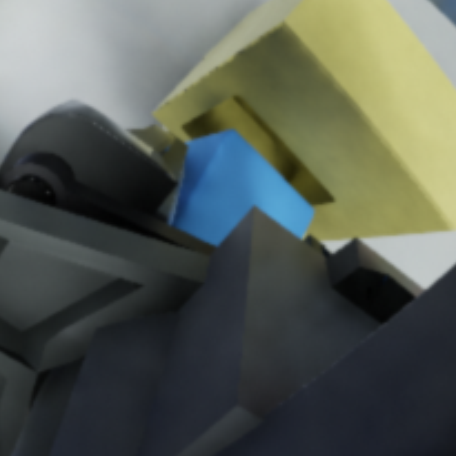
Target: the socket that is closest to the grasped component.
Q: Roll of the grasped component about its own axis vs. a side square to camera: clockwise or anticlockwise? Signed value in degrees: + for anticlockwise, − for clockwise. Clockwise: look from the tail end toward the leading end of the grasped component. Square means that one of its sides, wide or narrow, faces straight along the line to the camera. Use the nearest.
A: -29
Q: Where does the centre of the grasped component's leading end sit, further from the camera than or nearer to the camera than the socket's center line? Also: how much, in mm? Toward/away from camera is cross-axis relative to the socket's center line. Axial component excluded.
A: Further, 0.2 mm
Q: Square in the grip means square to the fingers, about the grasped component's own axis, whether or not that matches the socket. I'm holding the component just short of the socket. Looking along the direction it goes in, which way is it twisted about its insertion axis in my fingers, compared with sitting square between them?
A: Clockwise
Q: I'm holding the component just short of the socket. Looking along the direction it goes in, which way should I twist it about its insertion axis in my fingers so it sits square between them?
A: Counterclockwise
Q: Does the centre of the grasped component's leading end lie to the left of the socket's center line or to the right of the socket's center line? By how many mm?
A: Left, 0.5 mm
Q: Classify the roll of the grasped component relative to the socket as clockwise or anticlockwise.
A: Clockwise
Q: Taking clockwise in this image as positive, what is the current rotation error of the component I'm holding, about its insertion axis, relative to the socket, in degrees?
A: +9°
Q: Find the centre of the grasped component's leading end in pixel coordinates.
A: [239, 176]
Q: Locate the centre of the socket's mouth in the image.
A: [253, 161]
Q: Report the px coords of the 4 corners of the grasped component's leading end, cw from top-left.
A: [165, 145], [234, 125], [318, 210], [243, 215]
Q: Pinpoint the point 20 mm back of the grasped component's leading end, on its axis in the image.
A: [208, 230]
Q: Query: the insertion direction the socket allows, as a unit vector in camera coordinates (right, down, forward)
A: [0.59, -0.72, 0.36]
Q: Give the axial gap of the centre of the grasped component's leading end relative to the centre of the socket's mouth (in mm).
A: 6.8 mm
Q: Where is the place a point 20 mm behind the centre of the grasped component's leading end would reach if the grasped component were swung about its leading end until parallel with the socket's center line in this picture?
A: [199, 225]
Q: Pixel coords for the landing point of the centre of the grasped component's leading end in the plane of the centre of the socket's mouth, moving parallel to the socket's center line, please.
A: [252, 160]
